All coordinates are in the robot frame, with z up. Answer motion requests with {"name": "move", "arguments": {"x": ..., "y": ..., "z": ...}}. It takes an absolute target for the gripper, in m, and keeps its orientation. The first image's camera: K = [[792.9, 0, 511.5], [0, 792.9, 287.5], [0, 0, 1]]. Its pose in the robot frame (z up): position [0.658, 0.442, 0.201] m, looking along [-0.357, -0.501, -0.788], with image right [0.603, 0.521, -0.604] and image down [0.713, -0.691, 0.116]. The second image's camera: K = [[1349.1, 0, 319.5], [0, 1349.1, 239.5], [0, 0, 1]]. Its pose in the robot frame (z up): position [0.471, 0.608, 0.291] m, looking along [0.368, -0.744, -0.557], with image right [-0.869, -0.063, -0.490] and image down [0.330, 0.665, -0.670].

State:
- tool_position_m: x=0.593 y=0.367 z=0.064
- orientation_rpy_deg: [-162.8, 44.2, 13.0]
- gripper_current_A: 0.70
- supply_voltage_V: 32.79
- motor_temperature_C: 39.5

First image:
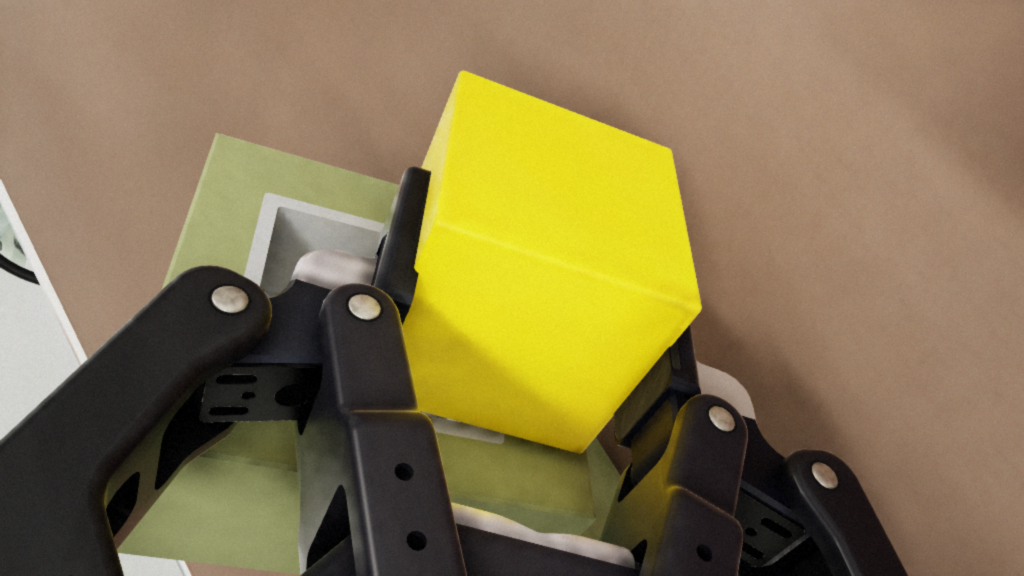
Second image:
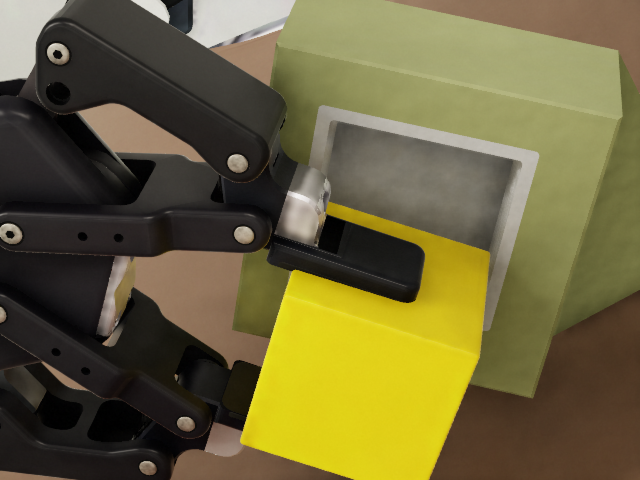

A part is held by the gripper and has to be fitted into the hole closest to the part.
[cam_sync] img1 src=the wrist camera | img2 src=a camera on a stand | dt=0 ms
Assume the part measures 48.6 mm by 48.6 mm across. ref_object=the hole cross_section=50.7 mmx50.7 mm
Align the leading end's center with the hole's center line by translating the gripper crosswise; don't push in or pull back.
{"name": "move", "arguments": {"x": 0.576, "y": 0.364, "z": 0.081}}
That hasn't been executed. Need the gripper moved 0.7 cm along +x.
{"name": "move", "arguments": {"x": 0.600, "y": 0.367, "z": 0.064}}
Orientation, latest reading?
[-162.8, 44.2, 13.0]
